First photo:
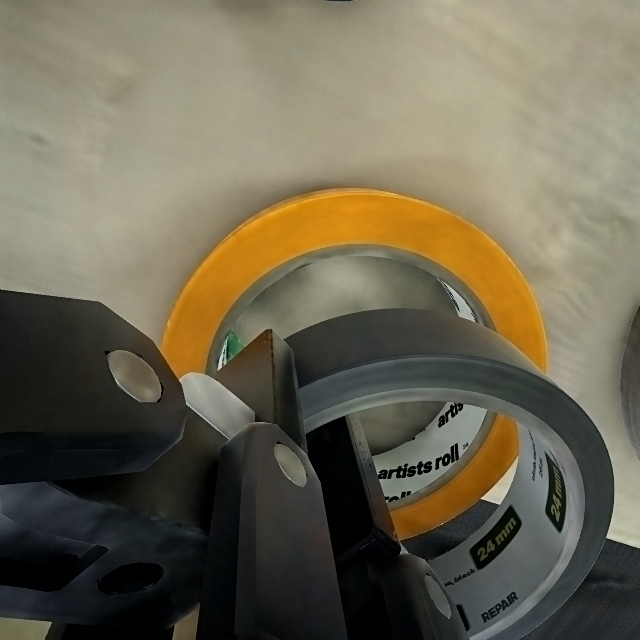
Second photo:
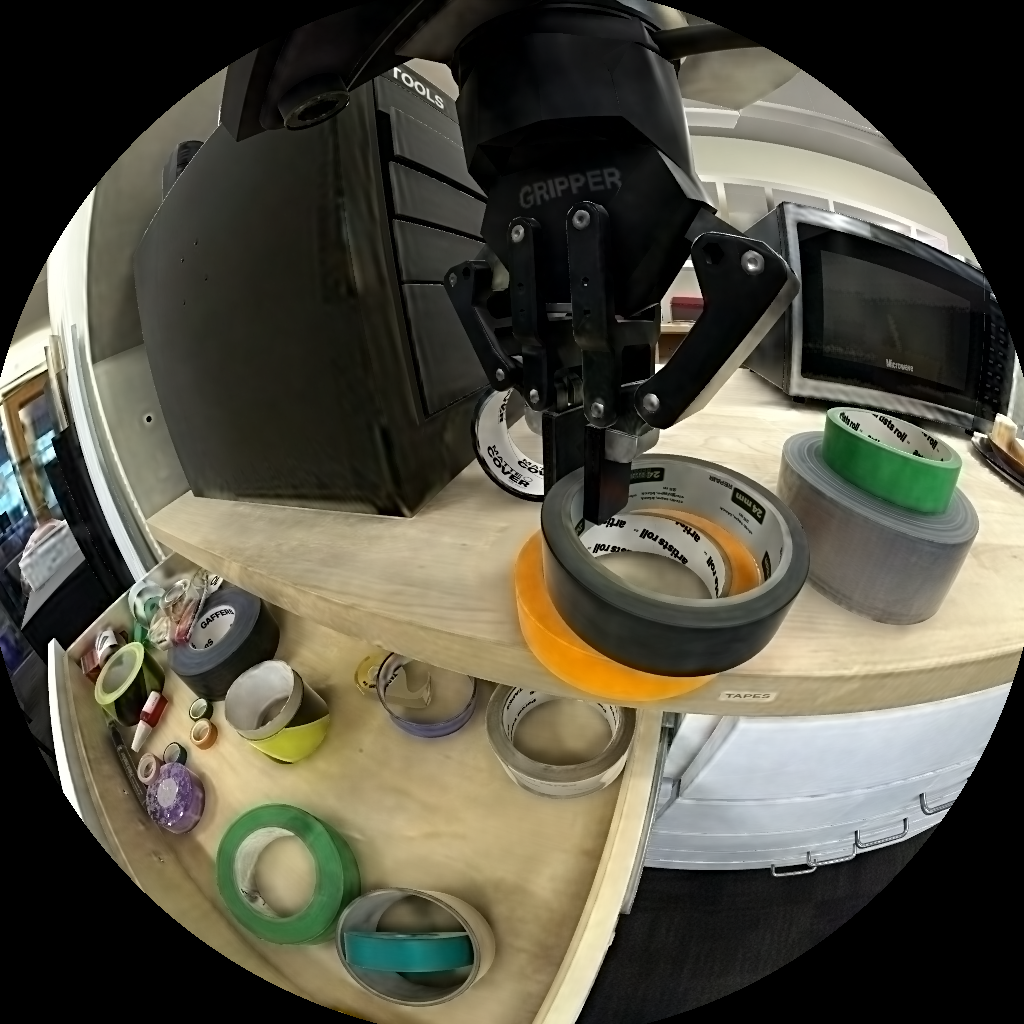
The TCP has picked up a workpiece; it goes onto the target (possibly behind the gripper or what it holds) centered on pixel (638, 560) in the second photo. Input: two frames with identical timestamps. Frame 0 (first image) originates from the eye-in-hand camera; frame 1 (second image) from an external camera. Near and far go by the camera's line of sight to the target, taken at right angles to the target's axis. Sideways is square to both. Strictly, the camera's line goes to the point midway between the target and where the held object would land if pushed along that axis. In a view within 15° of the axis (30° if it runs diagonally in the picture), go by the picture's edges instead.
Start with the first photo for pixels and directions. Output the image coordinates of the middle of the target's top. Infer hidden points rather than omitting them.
(356, 395)

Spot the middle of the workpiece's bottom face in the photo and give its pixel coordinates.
(380, 472)

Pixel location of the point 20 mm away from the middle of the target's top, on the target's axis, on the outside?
(366, 437)

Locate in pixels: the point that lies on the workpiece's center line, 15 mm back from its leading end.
(393, 516)

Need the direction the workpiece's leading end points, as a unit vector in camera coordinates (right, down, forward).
[-0.08, -0.38, 0.92]

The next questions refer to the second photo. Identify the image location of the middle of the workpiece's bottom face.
(669, 567)

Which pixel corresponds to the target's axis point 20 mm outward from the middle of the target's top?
(641, 519)

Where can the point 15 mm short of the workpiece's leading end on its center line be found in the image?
(676, 535)

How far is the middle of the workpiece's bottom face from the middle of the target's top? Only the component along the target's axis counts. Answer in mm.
9.3 mm

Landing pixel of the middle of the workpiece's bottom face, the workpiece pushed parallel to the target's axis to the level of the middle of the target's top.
(666, 585)

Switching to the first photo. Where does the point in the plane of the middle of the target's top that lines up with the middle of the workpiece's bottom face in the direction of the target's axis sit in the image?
(375, 451)

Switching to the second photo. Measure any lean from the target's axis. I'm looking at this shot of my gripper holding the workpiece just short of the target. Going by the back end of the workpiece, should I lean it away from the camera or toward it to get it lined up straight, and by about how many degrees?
Away from the camera, 3°

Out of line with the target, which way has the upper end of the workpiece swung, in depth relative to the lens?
Toward the lens

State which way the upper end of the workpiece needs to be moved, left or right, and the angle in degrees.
Left, 4 degrees

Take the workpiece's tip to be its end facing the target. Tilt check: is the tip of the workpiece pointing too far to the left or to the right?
left

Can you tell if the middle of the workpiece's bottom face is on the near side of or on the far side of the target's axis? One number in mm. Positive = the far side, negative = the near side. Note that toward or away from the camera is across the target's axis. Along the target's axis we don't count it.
-14.2

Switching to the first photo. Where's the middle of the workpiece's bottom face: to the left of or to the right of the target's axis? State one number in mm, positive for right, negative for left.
1.2

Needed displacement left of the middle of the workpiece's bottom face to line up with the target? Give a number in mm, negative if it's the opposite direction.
1.2
